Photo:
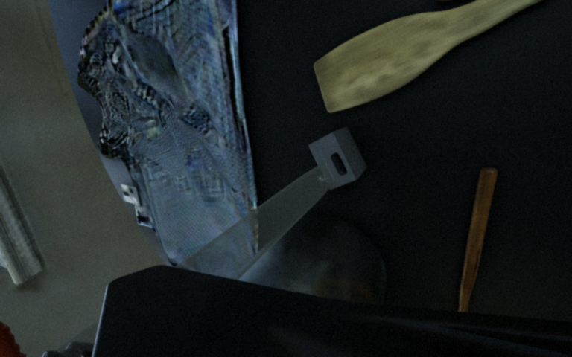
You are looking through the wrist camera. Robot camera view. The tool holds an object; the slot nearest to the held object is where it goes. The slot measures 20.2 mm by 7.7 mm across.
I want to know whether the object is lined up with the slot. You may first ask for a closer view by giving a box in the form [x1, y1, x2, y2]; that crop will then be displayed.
[280, 140, 380, 240]
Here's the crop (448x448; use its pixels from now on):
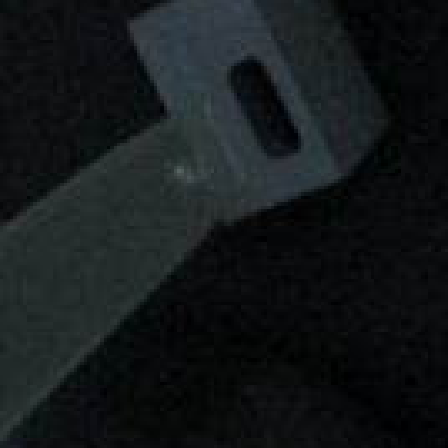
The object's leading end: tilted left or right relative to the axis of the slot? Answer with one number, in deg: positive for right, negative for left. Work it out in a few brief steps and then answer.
Leading end at [217, 147]
50 mm back along its center line: [119, 224]
If it were straight, that would be at [96, 242]
The difference has a component of 22.7 px right
At about 6.92 px/mm, that's 22.7 / 6.92 = 3.3 mm
Its tail end leans asin(3.3 / 50) = 4° that way, so its leading end points left
Final answer: -4
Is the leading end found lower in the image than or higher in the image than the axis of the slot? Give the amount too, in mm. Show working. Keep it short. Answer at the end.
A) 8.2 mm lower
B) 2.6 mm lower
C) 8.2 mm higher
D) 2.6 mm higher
Leading end at [217, 147], slot at [263, 109]
Gap along the axis ≈ 19.2 mm
Pushed straight in, it lands at [251, 121]
Its miss has a component of 13.2 px down in the image
Scale that way ≈ 5.15 px/mm
Offset = 13.2 / 5.15 = 2.6 mm
Final answer: B
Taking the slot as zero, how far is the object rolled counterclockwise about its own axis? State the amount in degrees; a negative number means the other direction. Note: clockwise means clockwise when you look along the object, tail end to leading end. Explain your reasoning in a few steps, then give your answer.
Across its leading end, its midline runs from [195, 101] to [239, 193]
Matched to the slot, that would run from [195, 102] to [239, 193]
So it's rolled about 1° clockwise
Final answer: -1
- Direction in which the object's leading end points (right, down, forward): [0.41, -0.23, 0.88]
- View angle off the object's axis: 19°
